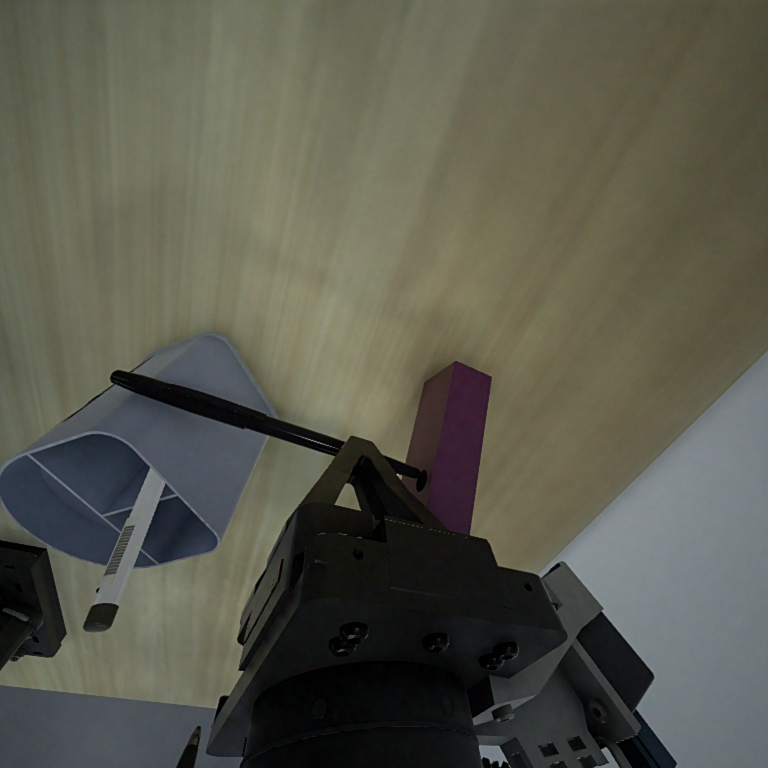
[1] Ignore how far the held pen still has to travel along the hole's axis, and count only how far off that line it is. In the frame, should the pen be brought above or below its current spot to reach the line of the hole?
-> Below
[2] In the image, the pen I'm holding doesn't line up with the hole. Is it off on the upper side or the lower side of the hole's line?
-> upper
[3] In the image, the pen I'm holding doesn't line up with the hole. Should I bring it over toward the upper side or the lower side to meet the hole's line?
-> lower
